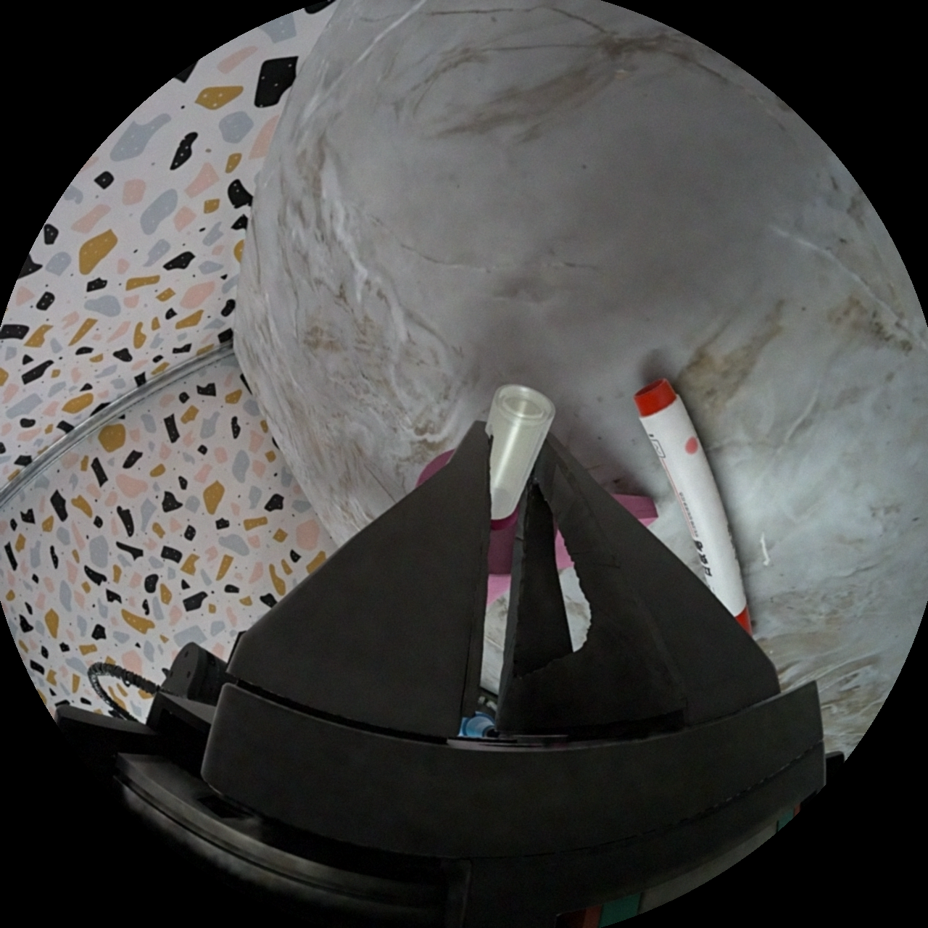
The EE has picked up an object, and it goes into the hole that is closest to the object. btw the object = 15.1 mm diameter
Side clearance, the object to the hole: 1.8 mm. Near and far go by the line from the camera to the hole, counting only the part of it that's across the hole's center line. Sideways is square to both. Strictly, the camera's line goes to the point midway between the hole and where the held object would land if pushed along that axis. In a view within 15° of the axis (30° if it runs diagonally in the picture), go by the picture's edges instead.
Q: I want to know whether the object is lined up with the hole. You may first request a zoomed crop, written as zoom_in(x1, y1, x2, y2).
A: zoom_in(390, 320, 600, 530)
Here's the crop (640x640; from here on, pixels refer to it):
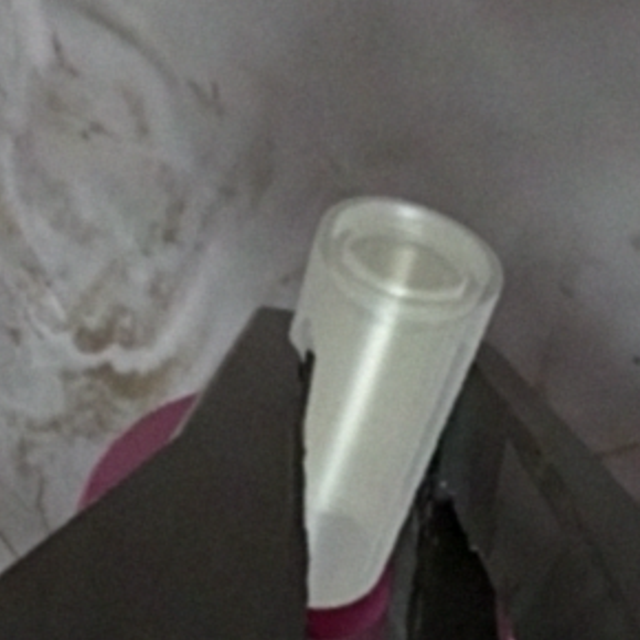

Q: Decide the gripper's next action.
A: Tilt the object's rear end 7.0° to the right and 2.2° nearer to the camera, pivoting on its leading end. Then push it straight in.
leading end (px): (310, 546)
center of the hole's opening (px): (306, 559)
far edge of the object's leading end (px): (338, 498)
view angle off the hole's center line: 36.9°
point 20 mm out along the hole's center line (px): (376, 439)
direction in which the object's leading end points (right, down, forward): [-0.15, 0.69, 0.71]
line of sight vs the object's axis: 40.3°
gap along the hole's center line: 2.3 mm
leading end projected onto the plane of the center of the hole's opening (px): (303, 558)
